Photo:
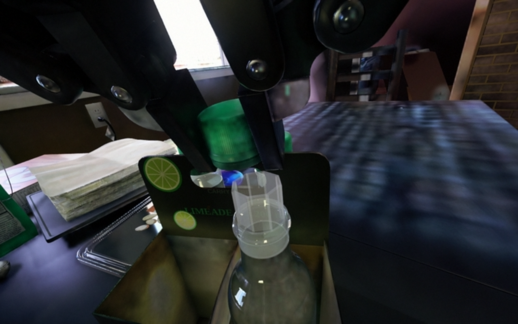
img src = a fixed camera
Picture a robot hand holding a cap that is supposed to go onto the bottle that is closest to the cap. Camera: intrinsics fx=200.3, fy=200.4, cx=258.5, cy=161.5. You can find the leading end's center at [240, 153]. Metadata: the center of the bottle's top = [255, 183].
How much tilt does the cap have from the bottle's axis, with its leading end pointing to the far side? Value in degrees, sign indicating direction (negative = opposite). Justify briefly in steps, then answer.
If it were straight, the cap would be seen about 68° from end-on
It's seen about 61° from end-on
Its back end leans 68 - 61 = 7° to the near side, so its leading end points to the far side
So: 7
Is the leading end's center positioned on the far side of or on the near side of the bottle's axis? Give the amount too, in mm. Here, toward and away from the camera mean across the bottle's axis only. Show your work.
Leading end at [240, 153], bottle at [255, 183]
Gap along the axis ≈ 8.7 mm
Pushed straight on, it lands at [243, 171]
Its miss has a component of 13.6 px to the far side
Scale that way ≈ 1.12 px/mm
Offset = 13.6 / 1.12 = 12.1 mm
So: far side, 12.1 mm
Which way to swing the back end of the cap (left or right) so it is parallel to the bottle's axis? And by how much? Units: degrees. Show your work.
Leading end at [240, 153]
20 mm back along its center line: [229, 109]
If it were straight, that would be at [232, 107]
The difference has a component of 3.9 px left
At about 2.57 px/mm, that's 3.9 / 2.57 = 1.5 mm
Its back end leans asin(1.5 / 20) = 4° that way, so its leading end points right
So: right, 4 deg
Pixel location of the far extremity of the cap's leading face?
[239, 141]
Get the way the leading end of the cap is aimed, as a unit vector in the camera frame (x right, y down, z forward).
[0.18, 0.83, 0.54]
